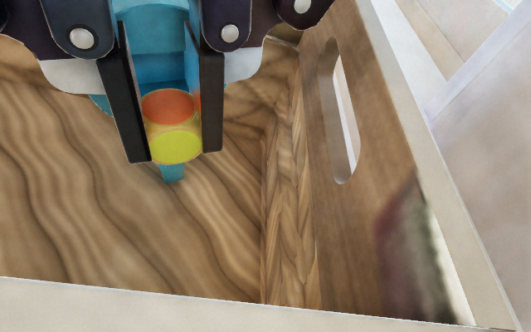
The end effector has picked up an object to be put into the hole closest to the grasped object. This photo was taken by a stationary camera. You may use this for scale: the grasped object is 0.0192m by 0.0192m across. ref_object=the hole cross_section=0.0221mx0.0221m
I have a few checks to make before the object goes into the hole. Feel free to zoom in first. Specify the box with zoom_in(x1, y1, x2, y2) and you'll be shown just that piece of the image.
zoom_in(60, 30, 210, 180)
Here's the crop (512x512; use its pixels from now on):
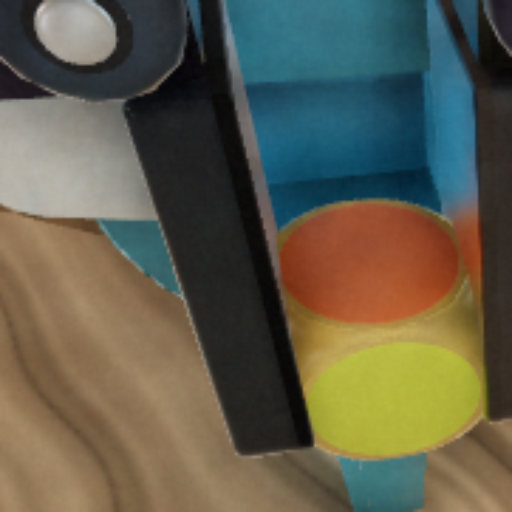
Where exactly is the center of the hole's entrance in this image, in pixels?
x=353, y=161
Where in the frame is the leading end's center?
x=365, y=266
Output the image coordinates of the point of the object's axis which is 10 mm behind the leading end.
x=380, y=334
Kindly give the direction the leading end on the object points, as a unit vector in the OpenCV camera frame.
[-0.32, -0.78, 0.53]
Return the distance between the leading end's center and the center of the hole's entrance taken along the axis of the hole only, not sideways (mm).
18.9
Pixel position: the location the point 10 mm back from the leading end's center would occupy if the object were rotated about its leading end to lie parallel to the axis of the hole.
x=386, y=332
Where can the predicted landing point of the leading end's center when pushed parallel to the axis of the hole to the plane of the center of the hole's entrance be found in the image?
x=331, y=157
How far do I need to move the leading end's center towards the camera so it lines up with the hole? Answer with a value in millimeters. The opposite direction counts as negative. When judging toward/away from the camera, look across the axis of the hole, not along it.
-1.1
